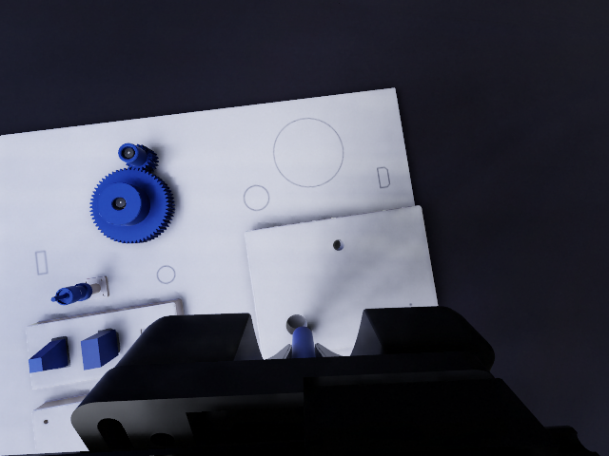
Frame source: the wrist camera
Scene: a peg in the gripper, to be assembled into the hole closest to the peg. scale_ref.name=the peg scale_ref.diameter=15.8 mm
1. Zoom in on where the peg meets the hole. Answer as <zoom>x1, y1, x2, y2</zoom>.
<zoom>250, 290, 350, 390</zoom>
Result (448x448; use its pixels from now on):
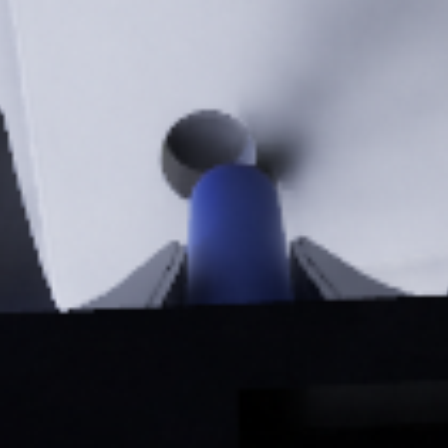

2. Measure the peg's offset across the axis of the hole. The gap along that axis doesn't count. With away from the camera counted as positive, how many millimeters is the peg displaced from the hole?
6.0 mm

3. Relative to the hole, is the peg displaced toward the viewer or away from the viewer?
Away from the viewer

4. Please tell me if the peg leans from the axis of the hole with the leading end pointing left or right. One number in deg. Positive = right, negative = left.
1

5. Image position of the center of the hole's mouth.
(207, 157)

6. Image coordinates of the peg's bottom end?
(234, 207)

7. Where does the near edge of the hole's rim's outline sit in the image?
(205, 110)

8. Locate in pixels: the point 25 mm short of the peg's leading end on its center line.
(238, 284)

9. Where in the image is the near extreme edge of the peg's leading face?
(232, 161)

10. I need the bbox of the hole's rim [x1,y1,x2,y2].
[161, 110, 254, 204]

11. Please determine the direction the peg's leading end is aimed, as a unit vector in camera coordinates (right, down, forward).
[-0.03, 0.04, 1.00]

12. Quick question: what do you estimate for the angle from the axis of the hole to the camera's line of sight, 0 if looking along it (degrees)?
22°

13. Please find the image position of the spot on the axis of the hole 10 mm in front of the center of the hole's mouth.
(208, 181)

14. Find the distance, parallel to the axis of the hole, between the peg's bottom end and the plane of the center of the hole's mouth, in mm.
7.1 mm

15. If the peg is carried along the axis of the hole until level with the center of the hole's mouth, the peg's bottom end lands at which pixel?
(233, 189)

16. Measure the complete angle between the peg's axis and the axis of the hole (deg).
1°
